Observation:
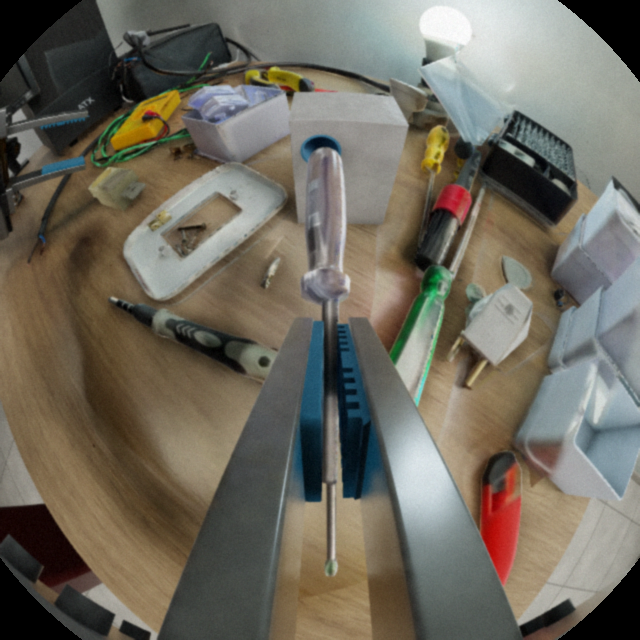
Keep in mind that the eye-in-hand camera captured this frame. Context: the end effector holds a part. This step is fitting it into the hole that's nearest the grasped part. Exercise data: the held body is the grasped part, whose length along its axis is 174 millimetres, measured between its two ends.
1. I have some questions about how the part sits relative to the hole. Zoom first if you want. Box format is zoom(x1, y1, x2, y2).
zoom(220, 120, 400, 300)
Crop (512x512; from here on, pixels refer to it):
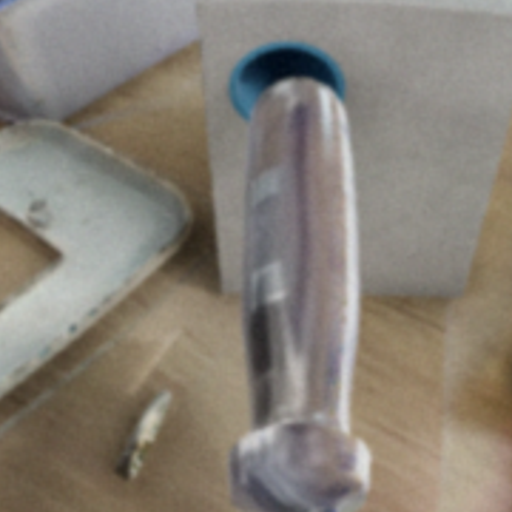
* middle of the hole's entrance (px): [287, 89]
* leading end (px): [297, 106]
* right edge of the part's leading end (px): [339, 106]
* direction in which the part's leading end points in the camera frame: [0.00, -0.93, 0.36]
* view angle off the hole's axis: 33°
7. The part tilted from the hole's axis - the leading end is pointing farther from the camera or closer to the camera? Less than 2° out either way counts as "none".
none
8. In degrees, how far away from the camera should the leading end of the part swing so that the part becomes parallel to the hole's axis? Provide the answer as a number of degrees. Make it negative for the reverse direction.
0
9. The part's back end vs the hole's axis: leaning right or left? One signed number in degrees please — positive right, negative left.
0
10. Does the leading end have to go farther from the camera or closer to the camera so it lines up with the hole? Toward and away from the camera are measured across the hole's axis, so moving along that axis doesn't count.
farther
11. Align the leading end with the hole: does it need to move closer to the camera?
no
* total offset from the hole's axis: 5 mm
